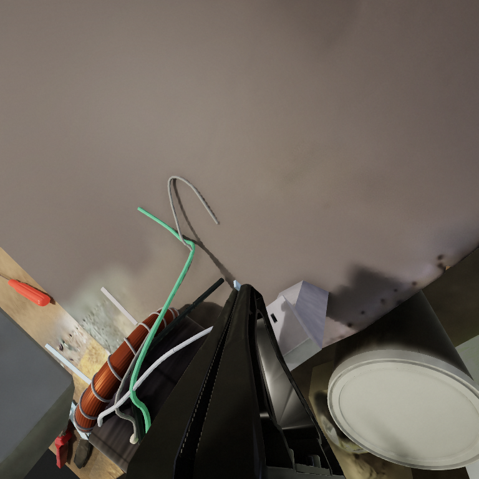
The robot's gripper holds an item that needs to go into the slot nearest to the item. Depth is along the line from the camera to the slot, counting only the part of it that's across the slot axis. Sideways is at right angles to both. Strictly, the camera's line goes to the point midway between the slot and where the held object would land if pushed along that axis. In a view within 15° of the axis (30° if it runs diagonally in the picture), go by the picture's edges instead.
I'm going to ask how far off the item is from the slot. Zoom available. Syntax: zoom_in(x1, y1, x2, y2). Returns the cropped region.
zoom_in(220, 260, 320, 360)
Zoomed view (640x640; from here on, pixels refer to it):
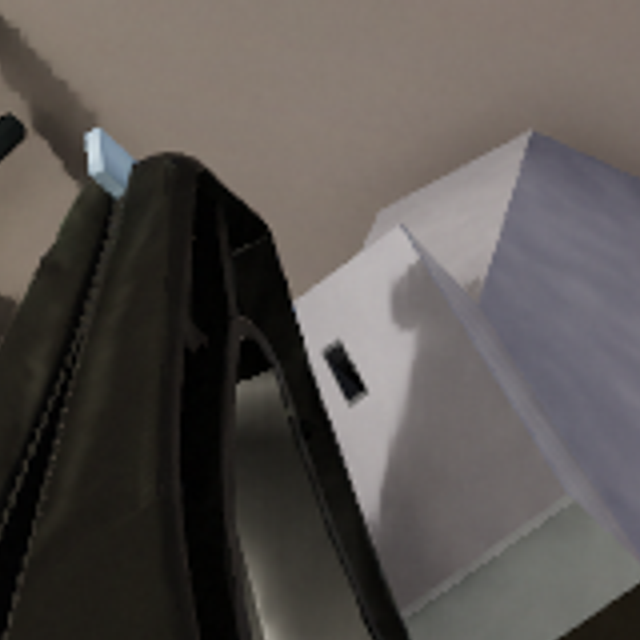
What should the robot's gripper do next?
Twist the item 12° counterclockwise, as seen from its tail end. Then slide it straight in.
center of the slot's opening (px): (344, 372)
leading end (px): (295, 333)
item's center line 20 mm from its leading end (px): (173, 221)
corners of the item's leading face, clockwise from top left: (283, 312), (295, 306), (307, 354), (294, 359)
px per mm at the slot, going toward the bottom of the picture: 11.3
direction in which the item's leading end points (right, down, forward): [0.54, 0.60, 0.59]
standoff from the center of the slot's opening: 9 mm
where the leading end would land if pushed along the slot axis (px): (344, 377)
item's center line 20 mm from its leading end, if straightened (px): (172, 222)
